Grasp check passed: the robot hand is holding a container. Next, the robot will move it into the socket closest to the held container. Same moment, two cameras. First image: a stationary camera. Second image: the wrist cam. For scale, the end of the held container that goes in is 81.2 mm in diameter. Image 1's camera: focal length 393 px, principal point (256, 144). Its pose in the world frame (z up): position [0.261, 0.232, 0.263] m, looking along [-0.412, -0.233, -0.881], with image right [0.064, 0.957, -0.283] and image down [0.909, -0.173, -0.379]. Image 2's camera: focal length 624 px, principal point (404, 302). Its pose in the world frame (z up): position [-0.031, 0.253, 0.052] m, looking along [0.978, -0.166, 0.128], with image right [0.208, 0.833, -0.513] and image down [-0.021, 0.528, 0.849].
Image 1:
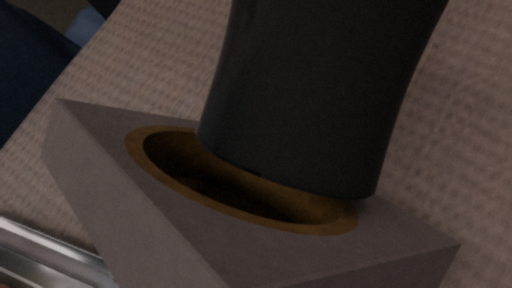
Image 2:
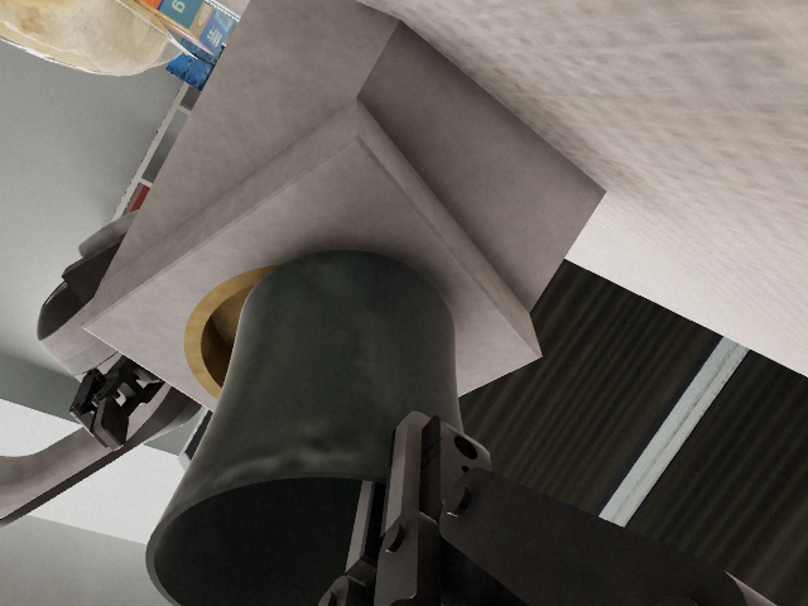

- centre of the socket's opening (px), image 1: (245, 170)
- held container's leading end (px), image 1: (283, 162)
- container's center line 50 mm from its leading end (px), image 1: (320, 51)
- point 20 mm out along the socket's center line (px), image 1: (262, 123)
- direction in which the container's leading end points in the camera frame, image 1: [-0.30, 0.94, 0.18]
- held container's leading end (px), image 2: (348, 334)
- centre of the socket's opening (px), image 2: (306, 355)
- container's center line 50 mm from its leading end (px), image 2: (342, 439)
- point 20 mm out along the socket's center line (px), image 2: (303, 394)
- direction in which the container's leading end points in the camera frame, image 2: [-0.03, -0.64, 0.77]
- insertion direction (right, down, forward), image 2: [-0.06, -0.67, 0.74]
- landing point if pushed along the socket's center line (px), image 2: (348, 326)
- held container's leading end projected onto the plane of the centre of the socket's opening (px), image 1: (280, 170)
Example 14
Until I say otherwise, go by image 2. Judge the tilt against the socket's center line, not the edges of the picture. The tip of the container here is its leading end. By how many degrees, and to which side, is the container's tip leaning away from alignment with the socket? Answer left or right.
2.4 degrees, right
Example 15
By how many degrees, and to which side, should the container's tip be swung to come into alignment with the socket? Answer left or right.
2.4 degrees, left
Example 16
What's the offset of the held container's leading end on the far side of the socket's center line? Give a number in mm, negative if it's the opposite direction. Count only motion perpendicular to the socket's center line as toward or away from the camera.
-16.9
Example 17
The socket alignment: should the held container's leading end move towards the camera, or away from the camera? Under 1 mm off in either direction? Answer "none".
away
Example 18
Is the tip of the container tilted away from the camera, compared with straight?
Yes
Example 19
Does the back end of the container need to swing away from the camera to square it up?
Yes
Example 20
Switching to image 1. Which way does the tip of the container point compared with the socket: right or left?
Right
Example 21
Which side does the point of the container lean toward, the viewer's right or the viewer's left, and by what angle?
The viewer's right, 2.7°
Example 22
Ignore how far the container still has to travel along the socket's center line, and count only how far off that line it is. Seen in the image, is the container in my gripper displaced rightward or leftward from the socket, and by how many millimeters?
Rightward, 13.7 mm
